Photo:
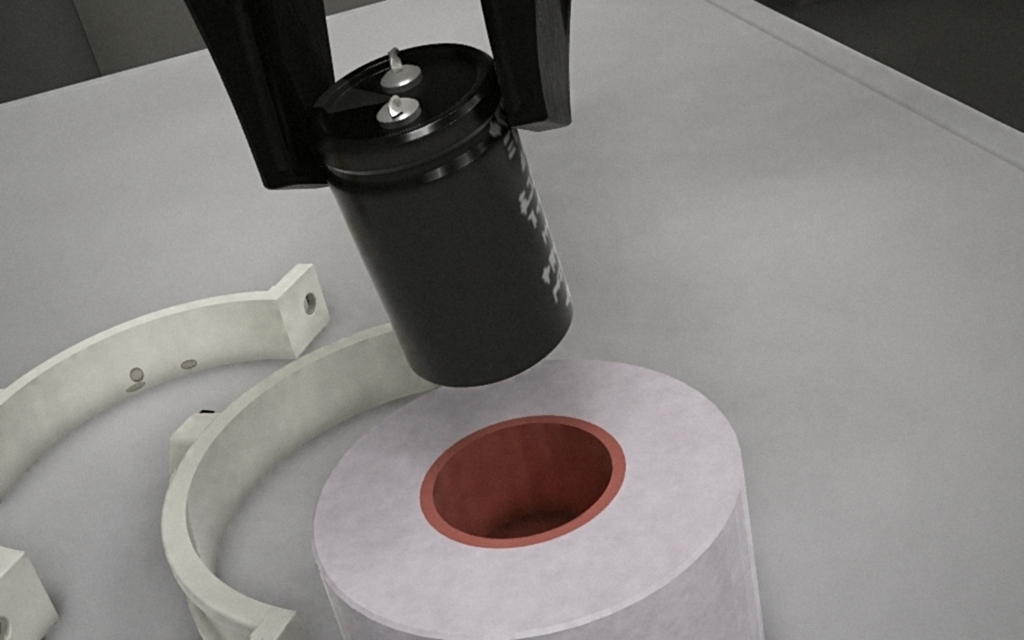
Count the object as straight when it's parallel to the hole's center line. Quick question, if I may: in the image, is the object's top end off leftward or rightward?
It is off 6° leftward.

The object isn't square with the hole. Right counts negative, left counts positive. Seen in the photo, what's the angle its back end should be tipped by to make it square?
-6°

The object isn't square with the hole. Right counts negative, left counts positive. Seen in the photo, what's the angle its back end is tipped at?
6°

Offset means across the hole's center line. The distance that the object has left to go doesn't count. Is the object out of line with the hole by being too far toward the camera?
Yes

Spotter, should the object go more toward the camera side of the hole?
No

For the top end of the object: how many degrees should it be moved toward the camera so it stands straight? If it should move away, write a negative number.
-7°

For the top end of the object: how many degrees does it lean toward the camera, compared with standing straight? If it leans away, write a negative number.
+7°

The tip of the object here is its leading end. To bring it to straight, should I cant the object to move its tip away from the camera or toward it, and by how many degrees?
Tip toward the camera, 7°
